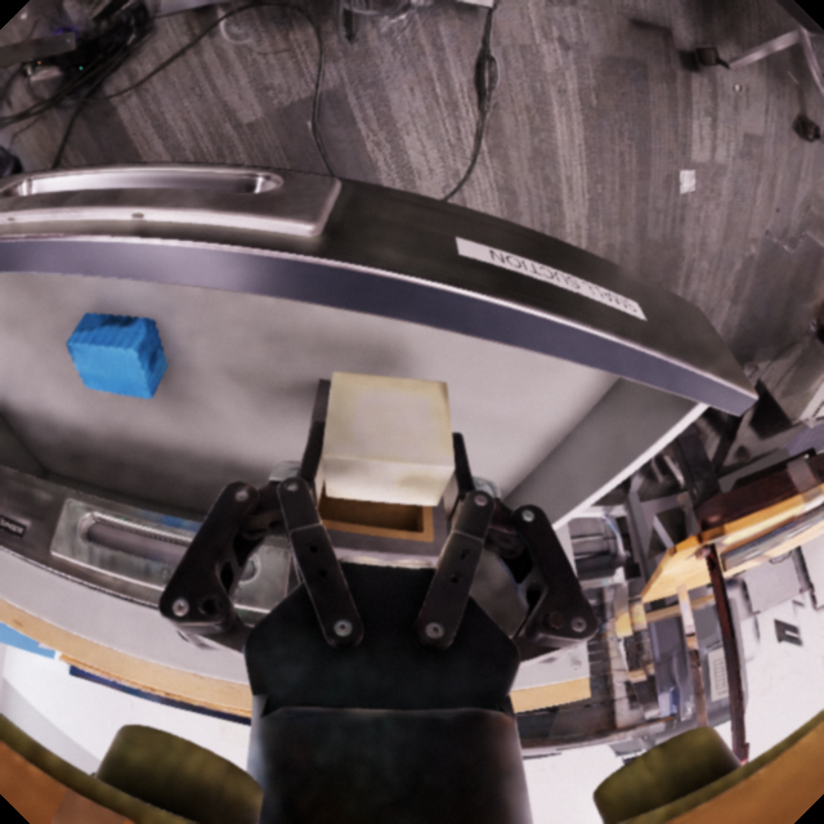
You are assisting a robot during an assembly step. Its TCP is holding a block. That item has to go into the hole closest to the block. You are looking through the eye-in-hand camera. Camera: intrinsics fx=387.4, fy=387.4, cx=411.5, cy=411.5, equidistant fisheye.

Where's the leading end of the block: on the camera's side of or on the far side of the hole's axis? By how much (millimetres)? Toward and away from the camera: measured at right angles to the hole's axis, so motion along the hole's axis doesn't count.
2.5 mm to the far side
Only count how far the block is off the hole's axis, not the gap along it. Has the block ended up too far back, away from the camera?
Yes
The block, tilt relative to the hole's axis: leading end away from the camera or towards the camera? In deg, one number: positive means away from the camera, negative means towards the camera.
5
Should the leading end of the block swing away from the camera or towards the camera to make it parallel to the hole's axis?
Towards
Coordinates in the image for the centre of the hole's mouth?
(372, 485)
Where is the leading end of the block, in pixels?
(383, 461)
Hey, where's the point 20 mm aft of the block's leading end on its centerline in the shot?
(386, 440)
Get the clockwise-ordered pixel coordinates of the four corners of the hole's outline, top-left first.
(326, 440), (422, 455), (423, 532), (315, 519)
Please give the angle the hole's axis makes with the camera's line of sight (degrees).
29
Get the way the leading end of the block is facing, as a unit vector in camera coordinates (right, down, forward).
[-0.15, 0.58, 0.80]
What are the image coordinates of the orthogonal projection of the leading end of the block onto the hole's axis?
(381, 465)
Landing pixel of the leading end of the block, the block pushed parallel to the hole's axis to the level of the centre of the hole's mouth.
(374, 482)
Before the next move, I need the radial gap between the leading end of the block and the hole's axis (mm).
2.5
